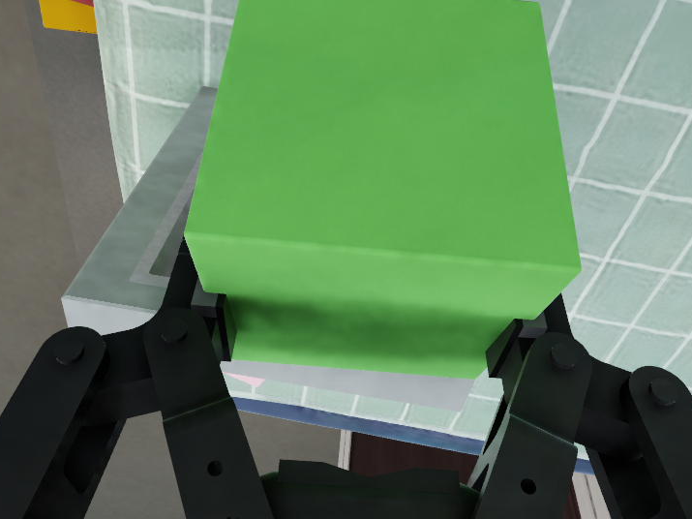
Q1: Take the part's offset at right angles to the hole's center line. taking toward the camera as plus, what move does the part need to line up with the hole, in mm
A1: -33 mm

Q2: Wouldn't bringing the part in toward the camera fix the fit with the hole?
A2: No

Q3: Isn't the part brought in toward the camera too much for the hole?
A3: Yes

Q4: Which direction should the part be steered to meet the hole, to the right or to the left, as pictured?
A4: It should be steered to the left.

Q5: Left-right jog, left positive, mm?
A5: 28 mm

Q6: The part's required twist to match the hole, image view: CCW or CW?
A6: CW

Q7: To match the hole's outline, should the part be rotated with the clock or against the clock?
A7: with

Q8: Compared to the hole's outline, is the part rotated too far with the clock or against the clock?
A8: against

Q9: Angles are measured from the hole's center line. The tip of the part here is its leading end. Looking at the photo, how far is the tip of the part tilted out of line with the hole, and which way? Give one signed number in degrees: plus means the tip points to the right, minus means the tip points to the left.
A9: 2°

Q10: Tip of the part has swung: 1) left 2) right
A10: 2

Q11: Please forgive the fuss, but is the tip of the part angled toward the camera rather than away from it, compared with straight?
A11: No

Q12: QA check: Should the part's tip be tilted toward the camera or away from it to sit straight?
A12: The tip should be tilted 22° toward the camera.
